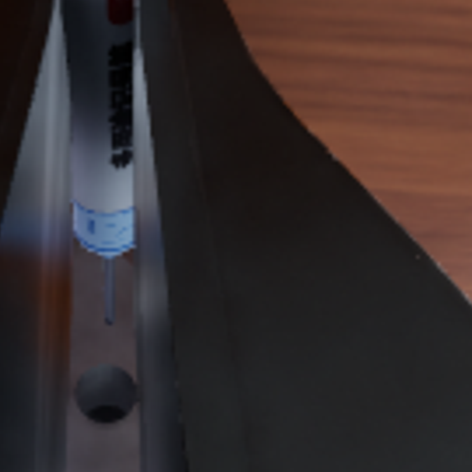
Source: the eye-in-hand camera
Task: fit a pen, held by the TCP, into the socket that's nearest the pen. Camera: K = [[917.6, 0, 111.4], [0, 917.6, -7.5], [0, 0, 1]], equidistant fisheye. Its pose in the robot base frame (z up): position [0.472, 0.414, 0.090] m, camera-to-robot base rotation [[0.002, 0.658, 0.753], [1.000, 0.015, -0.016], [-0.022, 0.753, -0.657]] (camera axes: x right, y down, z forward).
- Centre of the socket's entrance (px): (106, 393)
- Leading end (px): (110, 322)
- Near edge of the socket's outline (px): (106, 423)
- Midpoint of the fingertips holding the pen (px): (106, 49)
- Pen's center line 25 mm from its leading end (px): (108, 221)
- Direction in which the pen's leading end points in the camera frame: [0.01, 0.80, 0.59]
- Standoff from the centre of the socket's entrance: 2.65 cm
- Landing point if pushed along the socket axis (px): (110, 373)

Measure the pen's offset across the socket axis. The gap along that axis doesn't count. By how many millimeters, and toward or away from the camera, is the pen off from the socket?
3.8 mm away from the camera.

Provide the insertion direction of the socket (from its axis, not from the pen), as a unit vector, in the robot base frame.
[1.00, 0.00, 0.00]

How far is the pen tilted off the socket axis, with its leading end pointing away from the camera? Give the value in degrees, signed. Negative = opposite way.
-12

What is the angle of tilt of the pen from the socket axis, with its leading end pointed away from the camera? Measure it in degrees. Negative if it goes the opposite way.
-12

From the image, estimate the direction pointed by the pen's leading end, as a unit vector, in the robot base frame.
[0.98, 0.01, 0.21]
